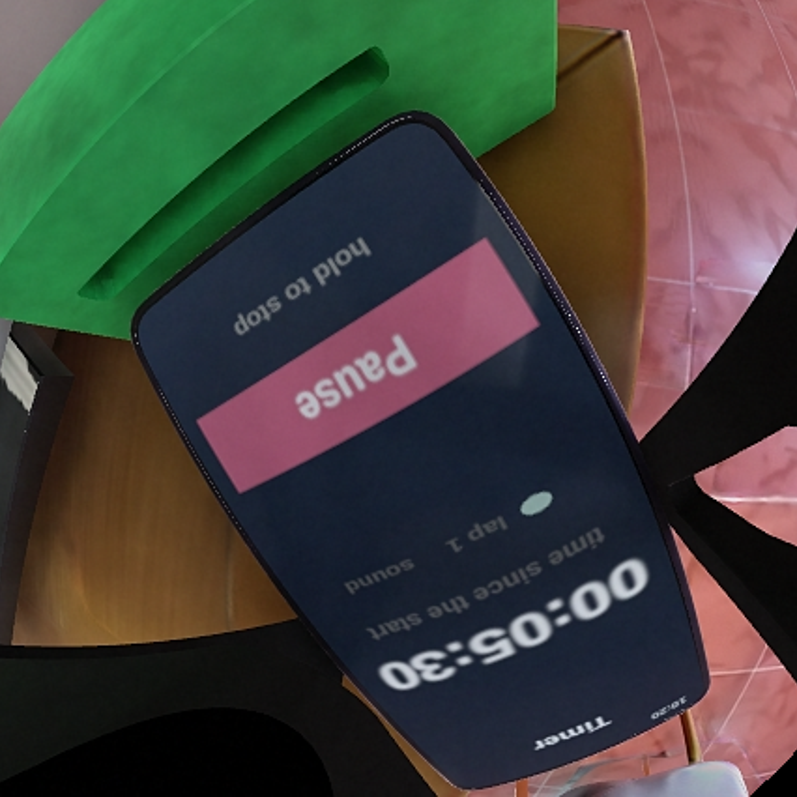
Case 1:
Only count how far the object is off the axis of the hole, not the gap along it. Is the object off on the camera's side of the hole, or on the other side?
the other side
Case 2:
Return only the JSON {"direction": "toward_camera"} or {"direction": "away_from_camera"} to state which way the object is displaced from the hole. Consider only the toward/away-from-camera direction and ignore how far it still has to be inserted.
{"direction": "away_from_camera"}
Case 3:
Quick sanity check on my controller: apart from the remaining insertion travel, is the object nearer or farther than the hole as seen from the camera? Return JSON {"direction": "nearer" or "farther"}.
{"direction": "farther"}
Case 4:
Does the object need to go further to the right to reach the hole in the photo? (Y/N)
N
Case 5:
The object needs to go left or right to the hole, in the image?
Left
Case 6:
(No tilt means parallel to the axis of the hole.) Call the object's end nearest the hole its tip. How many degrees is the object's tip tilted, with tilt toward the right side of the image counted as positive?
-5.1°
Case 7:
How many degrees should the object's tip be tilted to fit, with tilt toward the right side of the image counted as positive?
5.1°
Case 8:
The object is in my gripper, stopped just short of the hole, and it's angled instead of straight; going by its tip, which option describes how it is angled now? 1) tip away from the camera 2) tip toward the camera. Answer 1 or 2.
2
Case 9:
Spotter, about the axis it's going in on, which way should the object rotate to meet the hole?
Counterclockwise
